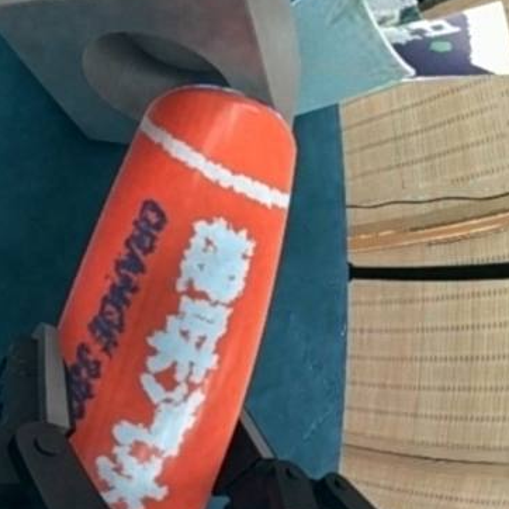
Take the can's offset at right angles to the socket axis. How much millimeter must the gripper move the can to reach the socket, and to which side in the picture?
26.7 mm to the left
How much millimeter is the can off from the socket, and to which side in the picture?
26.7 mm to the right
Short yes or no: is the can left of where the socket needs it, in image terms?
No
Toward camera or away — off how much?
4.8 mm away from the camera.
